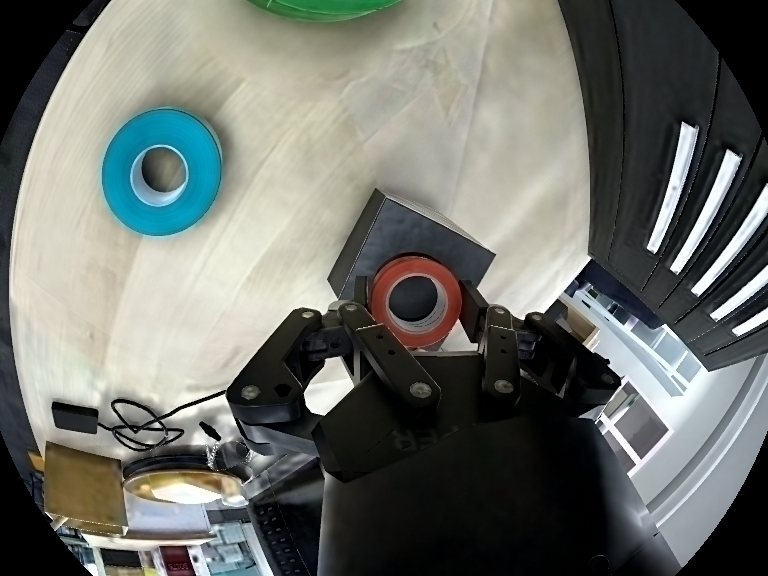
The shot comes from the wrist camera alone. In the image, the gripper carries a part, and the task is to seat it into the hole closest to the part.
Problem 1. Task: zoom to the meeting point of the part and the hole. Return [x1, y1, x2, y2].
[350, 220, 490, 360]
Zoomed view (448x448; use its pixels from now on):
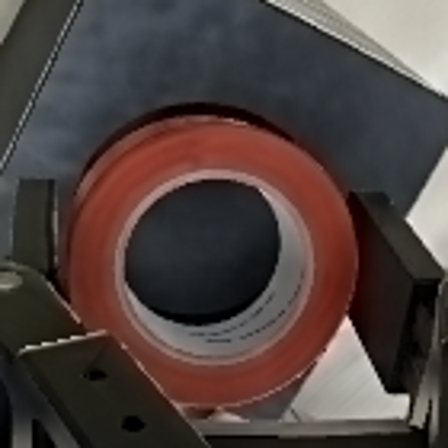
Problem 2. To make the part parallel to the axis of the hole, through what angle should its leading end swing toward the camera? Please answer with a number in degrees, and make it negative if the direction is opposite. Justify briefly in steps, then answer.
If it were straight, the part would be seen about 23° from end-on
It's seen about 14° from end-on
Its back end leans 23 - 14 = 9° toward the camera, so its leading end points away from the camera
Answer: +9
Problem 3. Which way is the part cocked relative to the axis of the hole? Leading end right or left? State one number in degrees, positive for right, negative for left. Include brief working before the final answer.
Leading end at x=199, y=246
10 mm back along its center line: x=207, y=256
If it were straight, that would be at x=203, y=266
The difference has a component of 5.2 px right
At about 5.36 px/mm, that's 5.2 / 5.36 = 1.0 mm
Its back end leans asin(1.0 / 10) = 6° that way, so its leading end points left
Answer: -6
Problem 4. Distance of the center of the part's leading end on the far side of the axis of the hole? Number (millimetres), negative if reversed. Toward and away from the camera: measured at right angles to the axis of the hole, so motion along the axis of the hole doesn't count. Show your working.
Leading end at x=199, y=246, hole at x=198, y=224
Gap along the axis ≈ 13.9 mm
Pushed straight in, it lands at x=193, y=221
Its miss has a component of 4.8 px toward the camera
Scale that way ≈ 4.41 px/mm
Offset = 4.8 / 4.41 = 1.1 mm
Answer: -1.1
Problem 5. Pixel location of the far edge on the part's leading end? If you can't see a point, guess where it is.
x=228, y=367
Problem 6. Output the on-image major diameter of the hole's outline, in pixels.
253 px
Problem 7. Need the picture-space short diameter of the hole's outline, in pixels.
233 px
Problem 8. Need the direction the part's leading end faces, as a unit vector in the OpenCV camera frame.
[-0.05, -0.17, 0.98]
